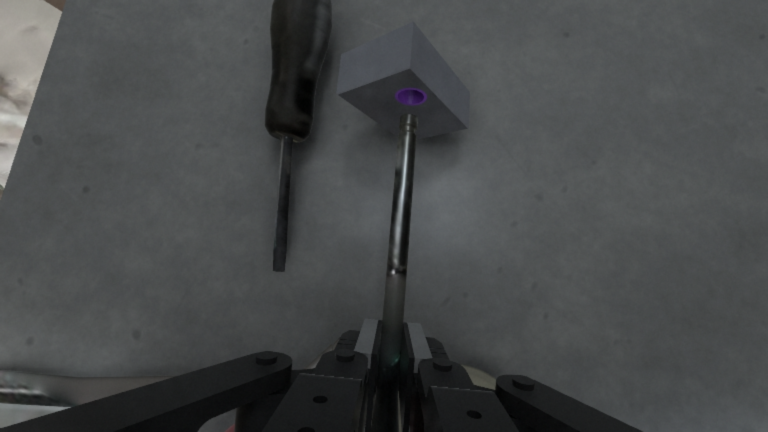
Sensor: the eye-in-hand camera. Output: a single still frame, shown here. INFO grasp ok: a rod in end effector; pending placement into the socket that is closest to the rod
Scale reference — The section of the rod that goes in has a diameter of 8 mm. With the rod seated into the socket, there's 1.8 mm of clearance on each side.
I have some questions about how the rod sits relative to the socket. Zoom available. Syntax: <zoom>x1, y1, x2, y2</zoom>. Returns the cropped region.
<zoom>360, 90, 470, 200</zoom>
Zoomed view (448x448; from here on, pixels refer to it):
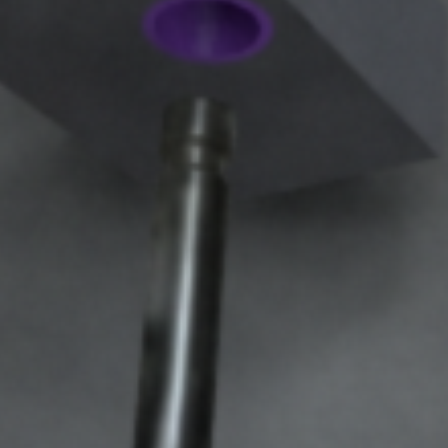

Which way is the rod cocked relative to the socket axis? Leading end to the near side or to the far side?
far side

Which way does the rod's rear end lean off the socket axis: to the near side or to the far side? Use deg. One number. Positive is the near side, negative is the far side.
4
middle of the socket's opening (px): (207, 28)
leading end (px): (198, 114)
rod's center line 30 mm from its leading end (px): (178, 374)
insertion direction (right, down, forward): [0.08, -0.98, 0.20]
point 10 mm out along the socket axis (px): (201, 112)
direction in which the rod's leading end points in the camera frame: [0.09, -0.96, 0.26]
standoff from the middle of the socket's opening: 10.0 mm
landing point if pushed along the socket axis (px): (205, 30)
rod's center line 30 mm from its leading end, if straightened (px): (178, 380)
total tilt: 4°
